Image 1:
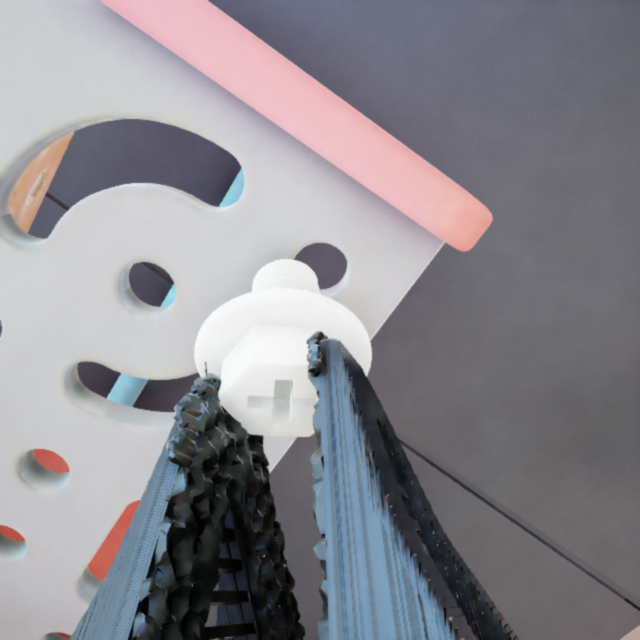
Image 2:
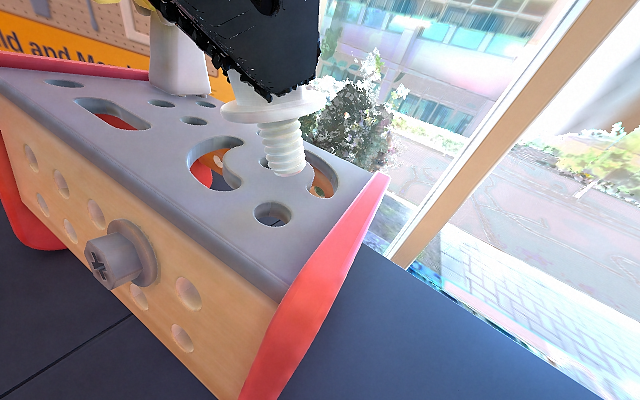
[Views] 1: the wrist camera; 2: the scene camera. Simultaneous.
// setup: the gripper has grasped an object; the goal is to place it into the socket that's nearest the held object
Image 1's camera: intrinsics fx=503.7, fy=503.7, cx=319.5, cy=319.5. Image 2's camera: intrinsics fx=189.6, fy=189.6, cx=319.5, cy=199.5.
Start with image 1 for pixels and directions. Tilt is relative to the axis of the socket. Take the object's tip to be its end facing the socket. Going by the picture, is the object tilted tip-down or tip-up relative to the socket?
tip-up

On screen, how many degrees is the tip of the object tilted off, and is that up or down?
22°, up

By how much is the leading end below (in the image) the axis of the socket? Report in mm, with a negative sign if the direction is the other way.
-3.0

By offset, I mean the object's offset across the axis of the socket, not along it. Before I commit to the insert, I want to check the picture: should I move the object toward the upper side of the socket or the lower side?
Move it toward the lower side in the picture.

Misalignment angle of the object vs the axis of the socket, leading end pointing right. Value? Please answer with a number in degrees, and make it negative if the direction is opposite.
-2

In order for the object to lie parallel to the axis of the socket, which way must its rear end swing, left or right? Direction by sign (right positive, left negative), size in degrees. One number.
-2

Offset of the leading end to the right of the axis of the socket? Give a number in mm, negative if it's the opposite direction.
-7.6
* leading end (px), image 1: (287, 279)
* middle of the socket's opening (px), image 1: (320, 271)
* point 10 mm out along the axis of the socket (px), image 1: (320, 282)
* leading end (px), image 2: (289, 169)
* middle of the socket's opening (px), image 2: (273, 213)
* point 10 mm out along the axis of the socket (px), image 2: (277, 194)
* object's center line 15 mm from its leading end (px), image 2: (282, 132)
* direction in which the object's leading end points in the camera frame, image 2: [0.08, 0.79, 0.61]
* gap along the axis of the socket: 18.1 mm
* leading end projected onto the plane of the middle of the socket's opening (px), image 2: (281, 203)
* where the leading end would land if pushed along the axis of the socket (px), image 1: (291, 260)

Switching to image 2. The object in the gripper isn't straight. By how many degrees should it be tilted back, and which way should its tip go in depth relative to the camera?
3°, tip toward the camera

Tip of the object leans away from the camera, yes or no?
Yes

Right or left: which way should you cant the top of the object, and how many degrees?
Right, 22 degrees

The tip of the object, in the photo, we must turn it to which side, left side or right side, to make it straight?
left
